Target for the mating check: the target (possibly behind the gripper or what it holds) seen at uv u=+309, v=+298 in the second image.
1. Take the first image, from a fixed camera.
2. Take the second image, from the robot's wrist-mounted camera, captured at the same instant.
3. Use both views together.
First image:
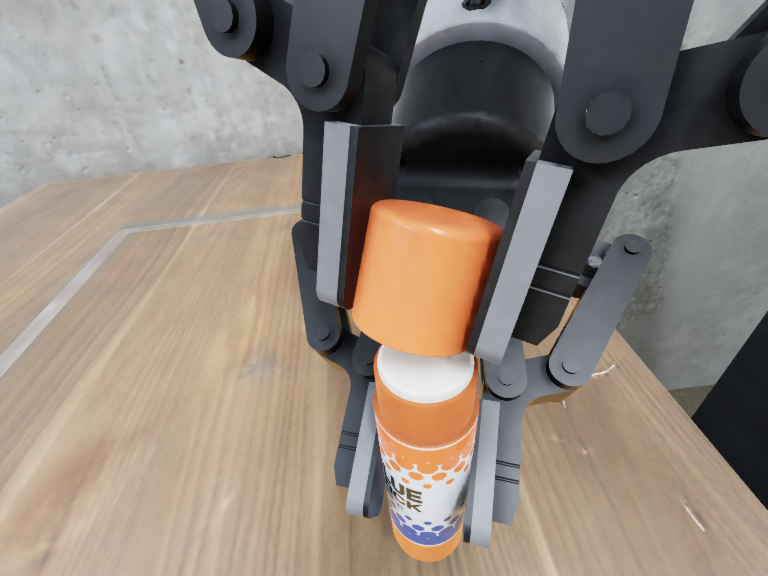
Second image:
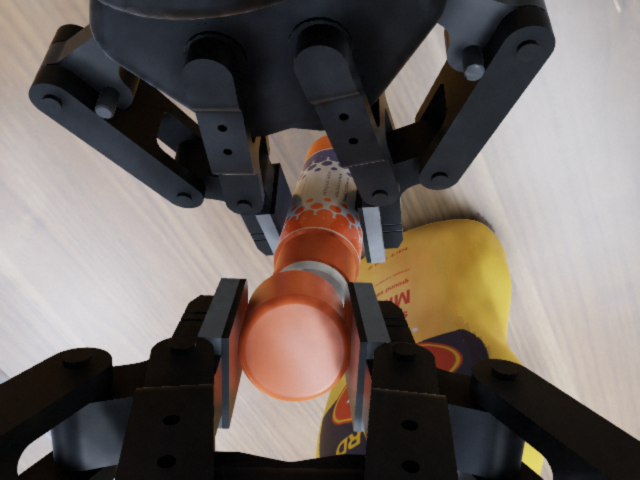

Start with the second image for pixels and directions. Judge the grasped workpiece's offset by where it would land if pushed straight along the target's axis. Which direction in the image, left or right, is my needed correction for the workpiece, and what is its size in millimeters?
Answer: Right, 2.6 mm

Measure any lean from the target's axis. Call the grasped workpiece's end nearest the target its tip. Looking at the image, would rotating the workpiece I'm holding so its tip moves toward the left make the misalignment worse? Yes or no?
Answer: Yes

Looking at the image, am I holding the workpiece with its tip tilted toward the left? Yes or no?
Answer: Yes

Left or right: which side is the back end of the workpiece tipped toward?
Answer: Right

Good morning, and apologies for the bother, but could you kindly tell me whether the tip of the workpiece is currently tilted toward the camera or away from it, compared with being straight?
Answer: Away

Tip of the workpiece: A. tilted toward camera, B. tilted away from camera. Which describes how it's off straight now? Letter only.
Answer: B

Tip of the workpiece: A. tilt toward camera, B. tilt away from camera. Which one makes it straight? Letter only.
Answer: A
